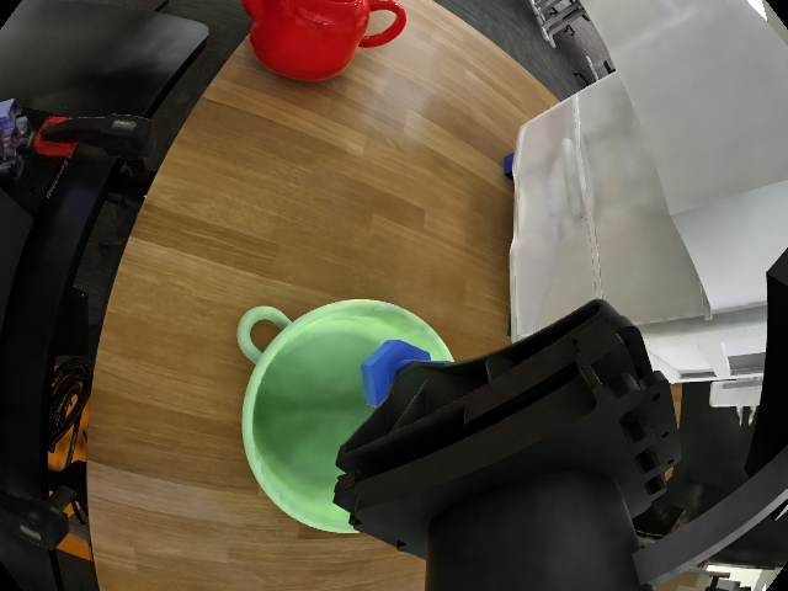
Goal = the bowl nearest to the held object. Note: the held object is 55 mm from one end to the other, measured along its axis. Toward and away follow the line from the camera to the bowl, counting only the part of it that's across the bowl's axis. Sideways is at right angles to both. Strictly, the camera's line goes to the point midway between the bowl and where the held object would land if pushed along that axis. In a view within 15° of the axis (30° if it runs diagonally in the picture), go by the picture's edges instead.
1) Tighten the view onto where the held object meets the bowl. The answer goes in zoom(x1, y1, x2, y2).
zoom(150, 141, 600, 591)
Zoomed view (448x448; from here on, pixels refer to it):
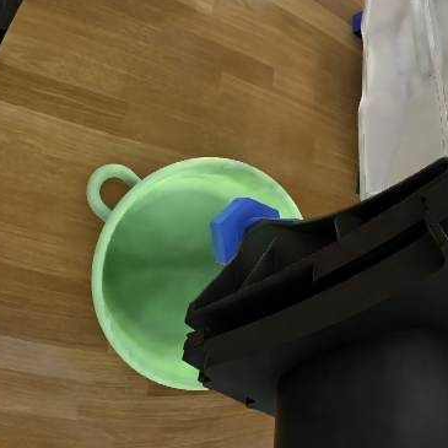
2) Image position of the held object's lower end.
(242, 235)
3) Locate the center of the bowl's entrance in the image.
(219, 281)
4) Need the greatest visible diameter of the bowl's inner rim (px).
223 px
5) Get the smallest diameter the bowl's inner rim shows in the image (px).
203 px
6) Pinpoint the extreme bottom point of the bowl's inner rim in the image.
(191, 384)
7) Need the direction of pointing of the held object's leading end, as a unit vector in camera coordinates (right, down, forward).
[-0.52, 0.15, 0.84]
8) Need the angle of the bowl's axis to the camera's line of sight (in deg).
28.9°
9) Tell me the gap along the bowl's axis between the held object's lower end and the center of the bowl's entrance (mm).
0.7 mm
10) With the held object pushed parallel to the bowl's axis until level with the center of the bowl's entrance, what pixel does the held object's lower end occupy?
(241, 235)
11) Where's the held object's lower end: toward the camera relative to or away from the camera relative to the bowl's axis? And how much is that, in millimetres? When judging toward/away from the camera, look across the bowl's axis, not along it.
away, 6.7 mm
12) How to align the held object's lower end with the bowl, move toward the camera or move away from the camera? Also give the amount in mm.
toward, 6.7 mm
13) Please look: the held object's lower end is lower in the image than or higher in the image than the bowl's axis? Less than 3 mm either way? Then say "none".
higher
